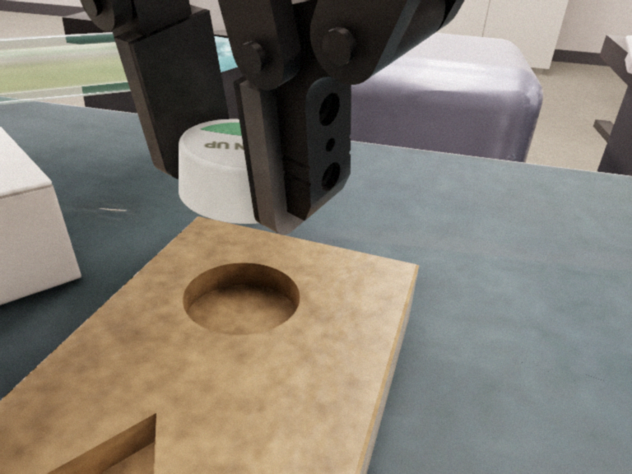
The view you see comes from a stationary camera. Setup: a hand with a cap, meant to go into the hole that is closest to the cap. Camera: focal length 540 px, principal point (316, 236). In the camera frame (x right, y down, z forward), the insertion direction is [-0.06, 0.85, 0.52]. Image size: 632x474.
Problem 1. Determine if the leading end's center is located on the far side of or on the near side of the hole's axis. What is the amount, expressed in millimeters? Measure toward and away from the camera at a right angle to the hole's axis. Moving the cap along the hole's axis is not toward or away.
Far side, 0.6 mm
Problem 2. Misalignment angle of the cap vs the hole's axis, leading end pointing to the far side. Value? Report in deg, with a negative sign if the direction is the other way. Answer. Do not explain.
2
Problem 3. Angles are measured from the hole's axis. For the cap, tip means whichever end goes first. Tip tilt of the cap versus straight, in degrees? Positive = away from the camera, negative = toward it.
+2°
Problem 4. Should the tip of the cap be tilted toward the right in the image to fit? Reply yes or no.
yes
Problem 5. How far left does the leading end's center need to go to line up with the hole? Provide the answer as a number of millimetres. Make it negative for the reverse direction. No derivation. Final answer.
0.2
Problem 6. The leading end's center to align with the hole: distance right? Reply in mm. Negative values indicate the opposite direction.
-0.2
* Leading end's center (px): (241, 192)
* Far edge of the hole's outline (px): (241, 262)
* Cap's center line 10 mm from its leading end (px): (242, 156)
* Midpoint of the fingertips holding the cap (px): (240, 162)
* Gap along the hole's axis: 32.9 mm
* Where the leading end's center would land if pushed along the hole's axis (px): (242, 294)
